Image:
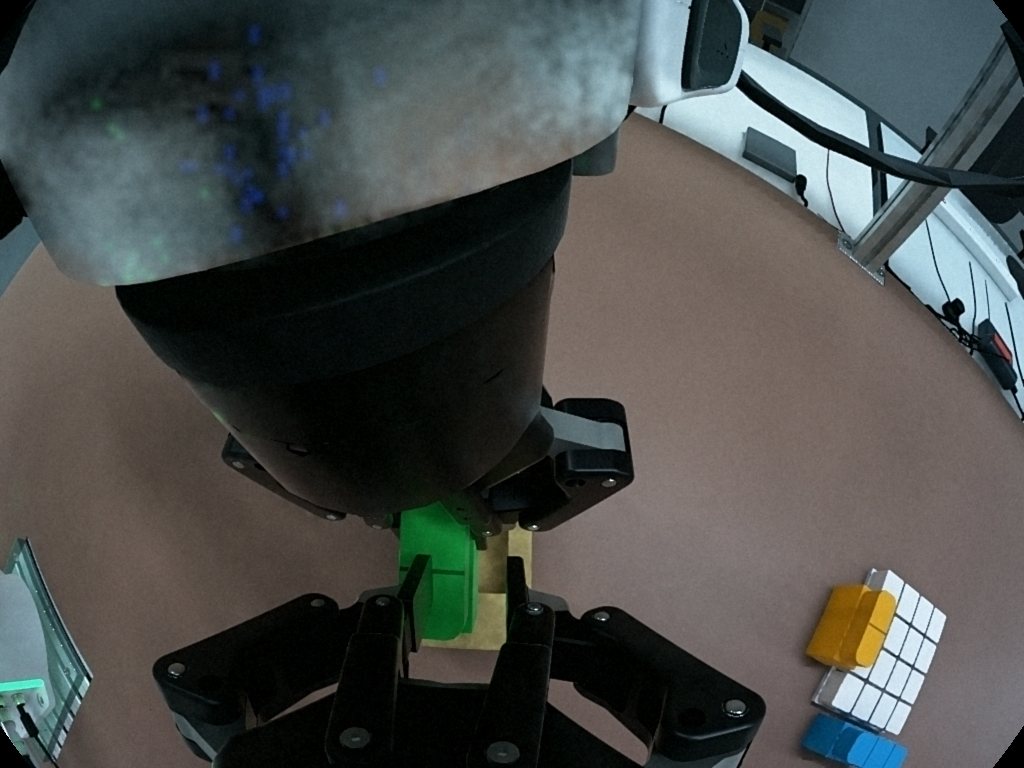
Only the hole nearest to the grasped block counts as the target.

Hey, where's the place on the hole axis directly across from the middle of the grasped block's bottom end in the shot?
[478, 539]
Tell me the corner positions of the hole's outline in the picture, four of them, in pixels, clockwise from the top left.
[456, 488], [509, 489], [507, 593], [453, 592]
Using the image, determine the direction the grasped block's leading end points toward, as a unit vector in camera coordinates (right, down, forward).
[-0.02, 0.30, 0.95]
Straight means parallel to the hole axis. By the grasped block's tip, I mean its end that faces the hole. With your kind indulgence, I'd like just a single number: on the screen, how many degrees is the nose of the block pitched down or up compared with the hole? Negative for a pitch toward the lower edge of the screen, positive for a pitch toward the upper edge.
+5.4°
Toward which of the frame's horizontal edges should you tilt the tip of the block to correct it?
Toward the bottom edge
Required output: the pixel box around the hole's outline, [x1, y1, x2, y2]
[453, 488, 509, 593]
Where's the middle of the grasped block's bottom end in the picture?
[448, 557]
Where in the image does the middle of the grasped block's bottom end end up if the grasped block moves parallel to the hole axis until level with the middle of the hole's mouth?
[454, 557]
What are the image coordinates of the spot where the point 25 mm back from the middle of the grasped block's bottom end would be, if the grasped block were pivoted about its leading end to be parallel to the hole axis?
[442, 558]
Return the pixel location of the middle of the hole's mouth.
[481, 540]
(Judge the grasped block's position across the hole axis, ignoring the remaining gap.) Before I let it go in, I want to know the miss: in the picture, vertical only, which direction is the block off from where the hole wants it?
Down
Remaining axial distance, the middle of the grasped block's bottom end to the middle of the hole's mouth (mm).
Unclear from nearly end-on: roughly 12 to 39 mm. A side view would help.
